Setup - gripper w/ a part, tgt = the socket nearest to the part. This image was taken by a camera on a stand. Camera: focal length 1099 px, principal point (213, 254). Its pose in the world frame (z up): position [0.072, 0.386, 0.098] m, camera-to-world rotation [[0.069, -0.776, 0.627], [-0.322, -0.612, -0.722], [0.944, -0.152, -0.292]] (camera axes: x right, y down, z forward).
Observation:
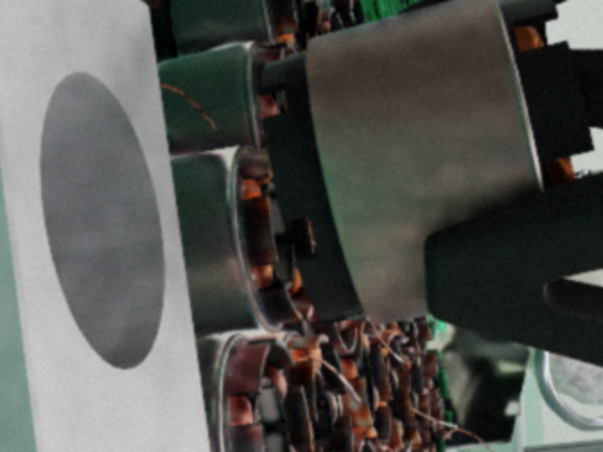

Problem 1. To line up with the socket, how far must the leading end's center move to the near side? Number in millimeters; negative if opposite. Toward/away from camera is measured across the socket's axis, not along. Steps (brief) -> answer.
Leading end at (300, 193), socket at (109, 220)
Gap along the axis ≈ 29.0 mm
Pushed straight in, it lands at (125, 223)
Its miss has a component of 15.0 px to the far side
Scale that way ≈ 2.34 px/mm
Offset = 15.0 / 2.34 = 6.4 mm
=> +6.4

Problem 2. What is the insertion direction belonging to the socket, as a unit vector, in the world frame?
[0.00, 0.00, -1.00]

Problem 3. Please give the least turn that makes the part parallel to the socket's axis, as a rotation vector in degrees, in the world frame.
[0, -5, 0]

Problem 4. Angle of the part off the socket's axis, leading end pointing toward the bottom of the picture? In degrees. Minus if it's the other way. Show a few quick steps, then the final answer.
Leading end at (300, 193)
30 mm back along its center line: (497, 146)
If it were straight, that would be at (499, 158)
The difference has a component of 12.1 px toward the top of the picture
At about 6.86 px/mm, that's 12.1 / 6.86 = 1.8 mm
Its tail end leans asin(1.8 / 30) = 3° that way, so its leading end points toward the bottom of the picture
=> +3

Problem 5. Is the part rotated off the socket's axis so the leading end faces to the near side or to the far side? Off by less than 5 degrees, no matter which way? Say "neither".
neither

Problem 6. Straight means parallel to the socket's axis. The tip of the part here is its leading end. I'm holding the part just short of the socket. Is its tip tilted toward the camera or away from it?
Toward the camera.

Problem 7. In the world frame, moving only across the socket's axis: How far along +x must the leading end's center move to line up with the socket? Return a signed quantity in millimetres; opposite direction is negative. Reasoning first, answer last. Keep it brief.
Move toward the bottom of the picture ≈ -1.0 mm, along [-0.72, -0.69, 0.00]
Move to the far side ≈ -6.4 mm, along [0.69, -0.72, 0.00]
x: -1.0 × -0.72 + -6.4 × 0.69 = -3.7 mm
=> -3.7

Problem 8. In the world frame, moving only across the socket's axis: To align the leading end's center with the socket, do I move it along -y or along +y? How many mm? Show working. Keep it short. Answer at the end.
Move toward the bottom of the picture ≈ -1.0 mm, along [-0.72, -0.69, 0.00]
Move to the far side ≈ -6.4 mm, along [0.69, -0.72, 0.00]
y: -1.0 × -0.69 + -6.4 × -0.72 = 5.3 mm
=> +y, 5.3 mm

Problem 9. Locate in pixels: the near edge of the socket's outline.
(45, 231)

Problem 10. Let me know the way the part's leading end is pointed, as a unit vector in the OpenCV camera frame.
[-0.95, 0.21, 0.24]

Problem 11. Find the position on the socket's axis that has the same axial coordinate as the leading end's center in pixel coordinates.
(290, 188)
